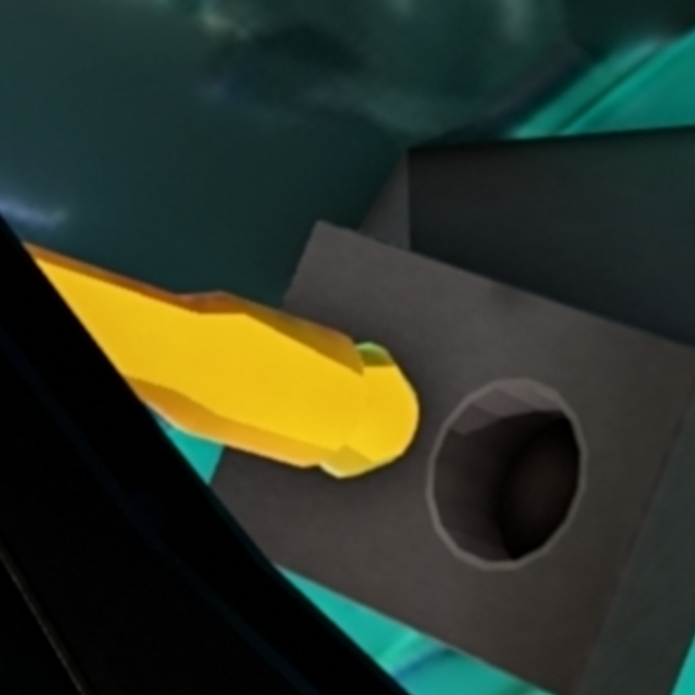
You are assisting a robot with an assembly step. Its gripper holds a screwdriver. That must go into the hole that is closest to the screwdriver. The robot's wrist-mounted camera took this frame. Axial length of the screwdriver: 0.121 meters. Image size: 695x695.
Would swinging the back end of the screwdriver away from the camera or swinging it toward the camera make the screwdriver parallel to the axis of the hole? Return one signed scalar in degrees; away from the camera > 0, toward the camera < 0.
-13

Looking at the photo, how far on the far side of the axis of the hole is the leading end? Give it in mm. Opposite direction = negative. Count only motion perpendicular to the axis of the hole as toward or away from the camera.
+4.6

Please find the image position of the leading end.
[390, 420]

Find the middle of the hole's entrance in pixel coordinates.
[505, 473]

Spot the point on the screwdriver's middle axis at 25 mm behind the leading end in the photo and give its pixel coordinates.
[119, 334]

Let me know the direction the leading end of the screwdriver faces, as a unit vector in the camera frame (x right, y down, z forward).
[0.72, 0.27, 0.64]

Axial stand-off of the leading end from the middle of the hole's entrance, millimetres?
9.6 mm

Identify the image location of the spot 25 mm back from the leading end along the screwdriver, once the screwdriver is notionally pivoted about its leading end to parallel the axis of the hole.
[189, 332]

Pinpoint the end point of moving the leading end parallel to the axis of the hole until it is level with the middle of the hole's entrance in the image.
[455, 449]

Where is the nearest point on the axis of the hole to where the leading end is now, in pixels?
[441, 445]
